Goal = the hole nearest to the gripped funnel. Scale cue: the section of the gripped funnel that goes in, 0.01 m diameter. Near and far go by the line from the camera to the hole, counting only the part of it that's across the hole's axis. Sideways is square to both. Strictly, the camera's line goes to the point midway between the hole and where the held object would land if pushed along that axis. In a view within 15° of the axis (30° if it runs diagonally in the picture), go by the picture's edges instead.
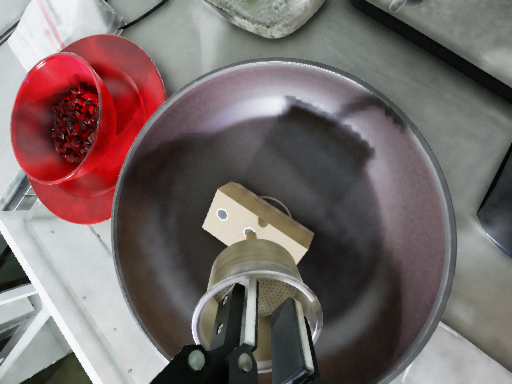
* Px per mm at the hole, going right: 1.0
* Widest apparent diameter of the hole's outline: 11 px
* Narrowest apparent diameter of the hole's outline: 9 px
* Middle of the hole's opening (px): [249, 233]
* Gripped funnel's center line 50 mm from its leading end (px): [253, 270]
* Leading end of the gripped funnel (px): [251, 235]
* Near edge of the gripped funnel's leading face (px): [254, 231]
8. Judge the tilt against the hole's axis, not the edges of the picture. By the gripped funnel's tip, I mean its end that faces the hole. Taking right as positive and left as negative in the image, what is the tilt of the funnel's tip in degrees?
-20°
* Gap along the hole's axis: 8.9 mm
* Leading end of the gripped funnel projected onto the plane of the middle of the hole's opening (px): [255, 231]
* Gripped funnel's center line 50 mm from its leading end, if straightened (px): [222, 268]
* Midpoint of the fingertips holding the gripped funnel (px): [263, 298]
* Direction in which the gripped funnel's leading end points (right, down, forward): [-0.06, -0.31, 0.95]
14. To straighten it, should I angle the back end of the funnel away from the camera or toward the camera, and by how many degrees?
Away from the camera, 18 degrees
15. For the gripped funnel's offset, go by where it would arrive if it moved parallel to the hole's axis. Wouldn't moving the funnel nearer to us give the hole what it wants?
No
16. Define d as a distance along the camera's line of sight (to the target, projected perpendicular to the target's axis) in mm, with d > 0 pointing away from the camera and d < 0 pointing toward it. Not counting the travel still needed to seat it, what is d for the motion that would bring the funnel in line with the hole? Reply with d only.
6.5
